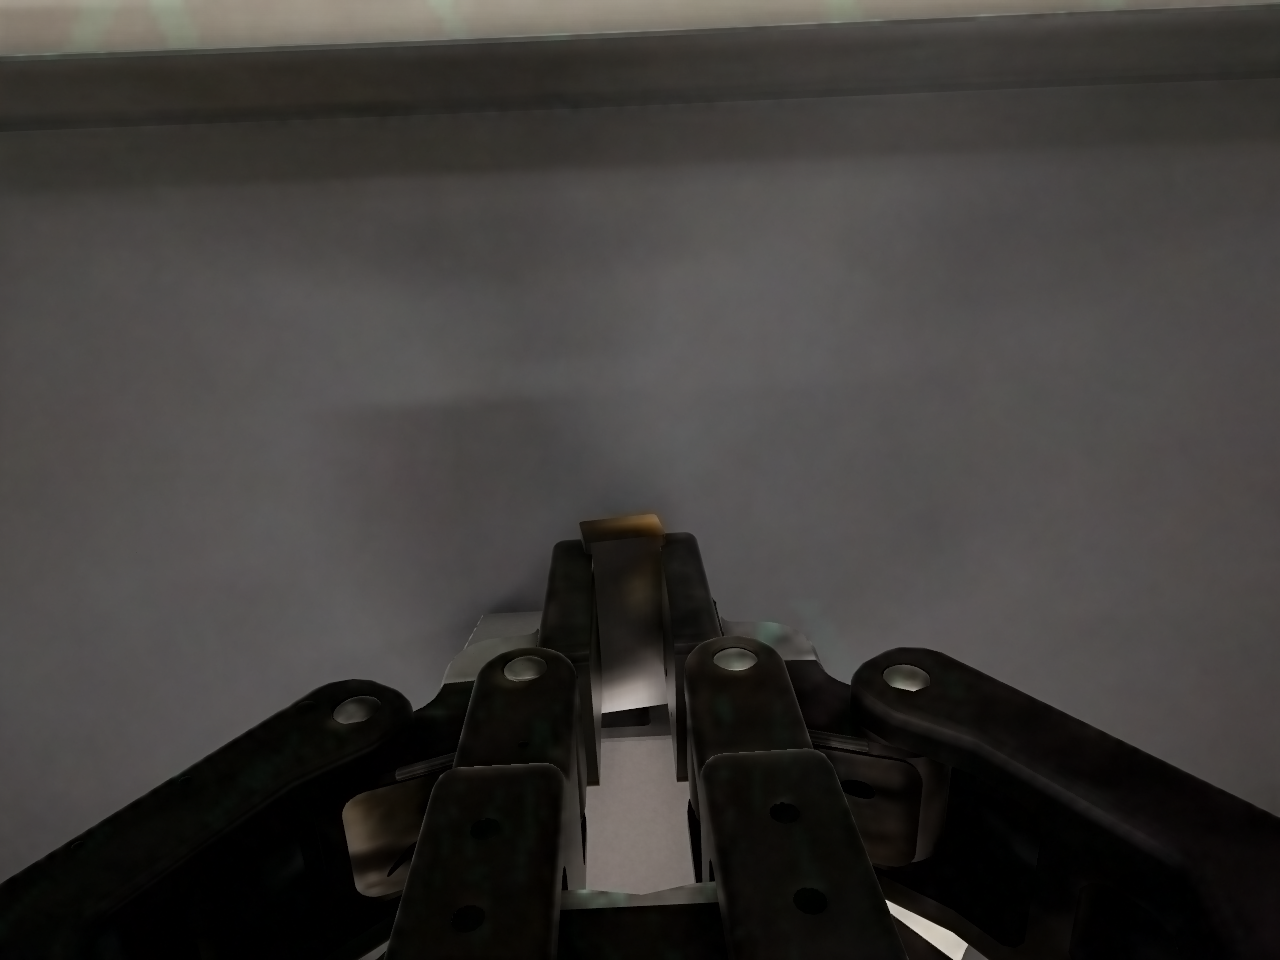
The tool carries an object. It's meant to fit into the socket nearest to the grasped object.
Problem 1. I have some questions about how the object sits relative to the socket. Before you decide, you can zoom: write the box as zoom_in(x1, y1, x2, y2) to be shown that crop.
zoom_in(380, 390, 770, 780)
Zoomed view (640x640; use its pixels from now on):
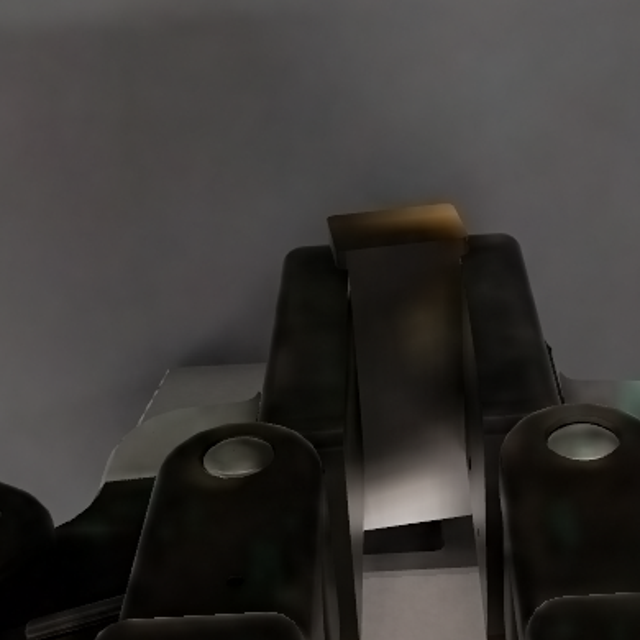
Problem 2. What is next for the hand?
Swing the object's rear end 11 deg away from the camera, pivoting on its leading end. Turn it 10 deg clockwise, as seen from its rear end. Shift the object 4.1 mm left and 2.8 mm away from the camera. Then push it straight in.
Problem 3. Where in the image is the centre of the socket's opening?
(374, 531)
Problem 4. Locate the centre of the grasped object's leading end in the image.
(410, 499)
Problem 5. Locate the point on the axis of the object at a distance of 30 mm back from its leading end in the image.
(398, 242)
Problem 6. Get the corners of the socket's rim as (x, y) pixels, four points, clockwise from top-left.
(308, 514), (443, 507), (444, 550), (300, 558)
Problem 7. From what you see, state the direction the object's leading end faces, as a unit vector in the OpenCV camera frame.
[0.04, 0.94, 0.35]
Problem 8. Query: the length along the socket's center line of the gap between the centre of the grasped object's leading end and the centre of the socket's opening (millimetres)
4.7 mm
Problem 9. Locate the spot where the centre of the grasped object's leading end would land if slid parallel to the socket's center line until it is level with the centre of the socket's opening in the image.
(412, 540)
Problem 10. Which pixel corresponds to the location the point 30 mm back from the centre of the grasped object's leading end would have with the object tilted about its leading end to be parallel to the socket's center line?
(395, 225)
